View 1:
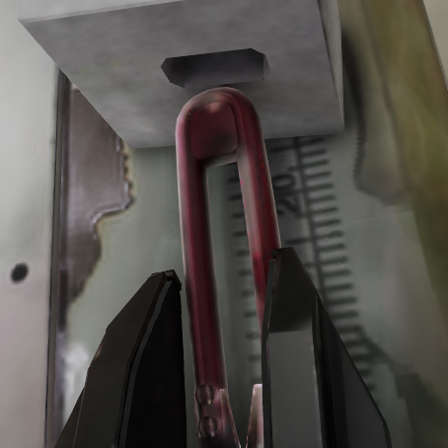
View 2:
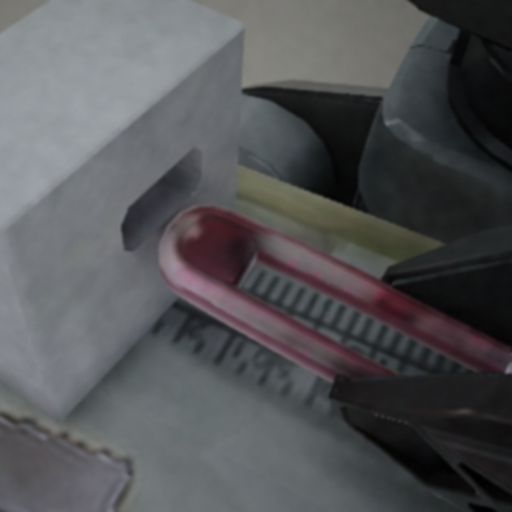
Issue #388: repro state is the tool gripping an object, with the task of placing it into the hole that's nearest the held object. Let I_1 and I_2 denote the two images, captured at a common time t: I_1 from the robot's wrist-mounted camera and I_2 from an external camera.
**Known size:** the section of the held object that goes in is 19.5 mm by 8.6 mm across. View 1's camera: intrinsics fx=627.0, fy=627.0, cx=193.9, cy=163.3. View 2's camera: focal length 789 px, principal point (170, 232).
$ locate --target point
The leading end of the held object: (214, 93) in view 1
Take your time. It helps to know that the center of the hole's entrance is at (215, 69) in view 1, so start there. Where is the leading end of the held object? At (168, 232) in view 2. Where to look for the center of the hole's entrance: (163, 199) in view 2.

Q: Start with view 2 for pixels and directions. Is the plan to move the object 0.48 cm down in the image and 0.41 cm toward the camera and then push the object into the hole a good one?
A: No. That move goes the wrong way. Tilt the object's tail end 3° down in the image and 9° toward the camera, pivoting on its leading end. Turn it 7° clockwise, as seen from its tail end. Move the object 0.48 cm up in the image and 0.41 cm toward the camera. Then guide it straight in.
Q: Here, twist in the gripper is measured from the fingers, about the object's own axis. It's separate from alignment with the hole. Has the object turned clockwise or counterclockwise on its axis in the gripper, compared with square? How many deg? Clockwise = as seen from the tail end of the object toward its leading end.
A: 6° counterclockwise
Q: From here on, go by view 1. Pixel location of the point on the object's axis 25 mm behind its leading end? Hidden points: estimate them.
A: (225, 198)
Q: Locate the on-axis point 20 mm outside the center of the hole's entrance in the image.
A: (210, 151)
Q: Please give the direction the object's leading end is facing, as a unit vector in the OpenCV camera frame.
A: [-0.08, -0.93, 0.36]
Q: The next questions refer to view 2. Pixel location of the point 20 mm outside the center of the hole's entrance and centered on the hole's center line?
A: (253, 251)
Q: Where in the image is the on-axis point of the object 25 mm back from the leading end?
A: (287, 294)
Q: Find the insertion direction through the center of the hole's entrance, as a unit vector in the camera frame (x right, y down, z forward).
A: [-0.78, -0.46, 0.42]
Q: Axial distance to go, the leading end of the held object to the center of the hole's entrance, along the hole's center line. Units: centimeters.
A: 0.23 cm
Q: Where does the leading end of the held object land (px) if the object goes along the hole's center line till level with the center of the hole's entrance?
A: (158, 226)
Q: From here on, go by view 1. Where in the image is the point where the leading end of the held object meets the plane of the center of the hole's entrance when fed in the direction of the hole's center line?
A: (214, 84)
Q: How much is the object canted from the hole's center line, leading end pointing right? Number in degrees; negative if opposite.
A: -9
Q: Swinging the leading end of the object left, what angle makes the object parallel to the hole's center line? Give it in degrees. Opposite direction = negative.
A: -9
